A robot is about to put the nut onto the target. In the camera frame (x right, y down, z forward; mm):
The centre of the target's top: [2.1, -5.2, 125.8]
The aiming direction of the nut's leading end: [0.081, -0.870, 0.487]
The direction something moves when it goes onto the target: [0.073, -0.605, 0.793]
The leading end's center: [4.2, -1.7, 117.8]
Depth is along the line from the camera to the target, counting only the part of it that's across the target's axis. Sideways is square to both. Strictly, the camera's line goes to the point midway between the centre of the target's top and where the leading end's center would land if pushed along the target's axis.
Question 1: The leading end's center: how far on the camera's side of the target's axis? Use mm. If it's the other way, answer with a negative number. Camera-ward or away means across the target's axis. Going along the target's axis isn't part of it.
2
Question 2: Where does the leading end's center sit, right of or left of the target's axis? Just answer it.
right
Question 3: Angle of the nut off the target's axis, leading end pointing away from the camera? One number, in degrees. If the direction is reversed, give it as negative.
-23
